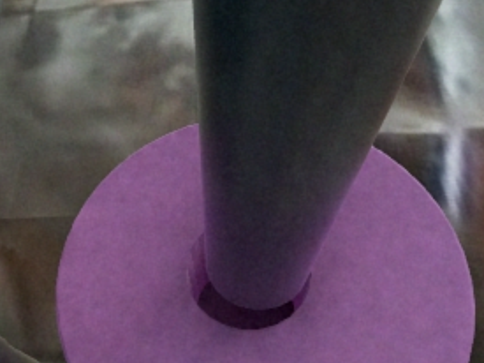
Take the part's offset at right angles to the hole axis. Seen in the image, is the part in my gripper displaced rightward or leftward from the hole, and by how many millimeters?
Rightward, 1.5 mm

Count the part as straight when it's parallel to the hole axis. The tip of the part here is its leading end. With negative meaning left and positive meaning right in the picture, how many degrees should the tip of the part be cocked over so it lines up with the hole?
2°

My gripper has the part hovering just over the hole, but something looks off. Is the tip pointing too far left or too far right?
Too far left.

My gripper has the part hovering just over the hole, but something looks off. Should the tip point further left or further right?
Further right.
